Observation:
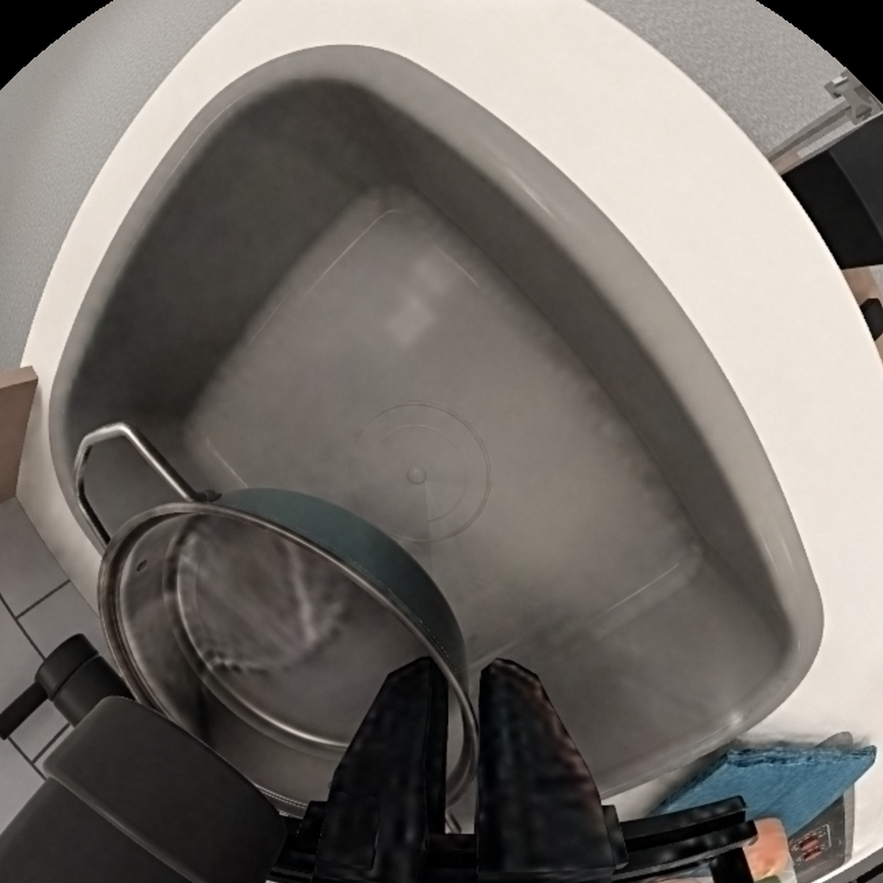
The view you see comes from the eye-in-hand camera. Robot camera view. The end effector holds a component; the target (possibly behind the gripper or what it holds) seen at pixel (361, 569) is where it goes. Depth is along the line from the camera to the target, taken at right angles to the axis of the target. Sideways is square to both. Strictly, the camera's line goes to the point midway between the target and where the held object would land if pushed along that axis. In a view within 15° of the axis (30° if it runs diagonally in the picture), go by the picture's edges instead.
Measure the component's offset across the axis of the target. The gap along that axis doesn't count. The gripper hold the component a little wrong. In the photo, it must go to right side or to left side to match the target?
Right side
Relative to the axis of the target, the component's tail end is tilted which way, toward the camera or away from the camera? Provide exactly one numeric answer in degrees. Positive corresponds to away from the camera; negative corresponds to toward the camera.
-0.9
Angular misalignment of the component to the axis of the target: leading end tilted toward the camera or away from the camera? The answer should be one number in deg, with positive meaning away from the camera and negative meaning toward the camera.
0.9
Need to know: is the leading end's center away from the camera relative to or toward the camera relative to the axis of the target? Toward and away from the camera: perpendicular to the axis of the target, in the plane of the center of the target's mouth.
away
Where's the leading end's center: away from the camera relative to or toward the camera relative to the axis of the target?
away
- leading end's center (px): (305, 640)
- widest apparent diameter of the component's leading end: 306 px
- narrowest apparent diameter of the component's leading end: 214 px
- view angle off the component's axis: 47.5°
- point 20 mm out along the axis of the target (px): (328, 617)
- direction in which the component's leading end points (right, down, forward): [0.18, -0.38, 0.91]
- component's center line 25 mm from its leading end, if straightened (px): (260, 704)
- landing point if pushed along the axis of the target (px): (312, 630)
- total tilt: 1.0°
